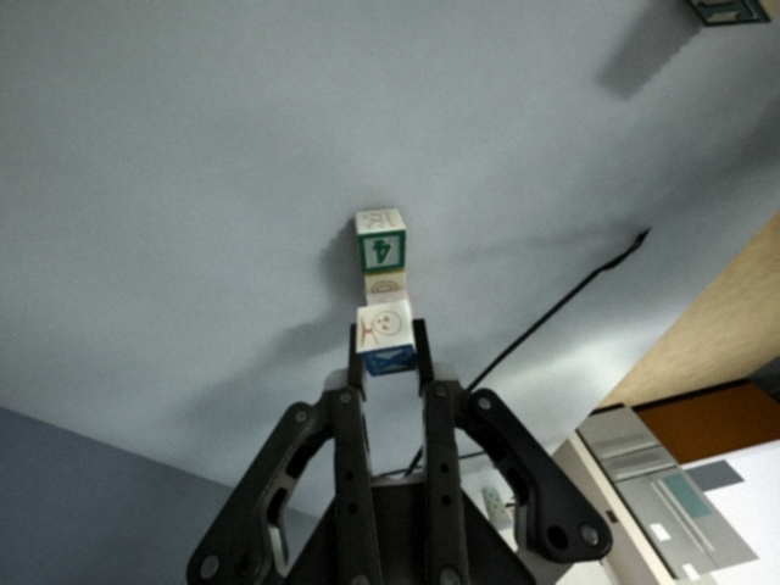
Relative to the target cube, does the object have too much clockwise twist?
No.
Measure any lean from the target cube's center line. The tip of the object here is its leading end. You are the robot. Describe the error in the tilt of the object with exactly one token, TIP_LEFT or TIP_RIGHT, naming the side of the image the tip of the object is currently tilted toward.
TIP_RIGHT
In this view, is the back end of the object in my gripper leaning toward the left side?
Yes
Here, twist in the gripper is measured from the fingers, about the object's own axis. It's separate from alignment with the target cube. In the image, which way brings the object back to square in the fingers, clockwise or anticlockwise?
clockwise
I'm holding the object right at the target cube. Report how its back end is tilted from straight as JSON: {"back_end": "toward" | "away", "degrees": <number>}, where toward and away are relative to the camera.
{"back_end": "away", "degrees": 4}
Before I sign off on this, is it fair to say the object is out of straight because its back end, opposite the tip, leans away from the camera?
Yes
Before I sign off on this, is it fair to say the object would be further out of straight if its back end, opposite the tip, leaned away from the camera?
Yes
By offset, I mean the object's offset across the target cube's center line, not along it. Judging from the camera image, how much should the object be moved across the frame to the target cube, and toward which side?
4 mm toward the right
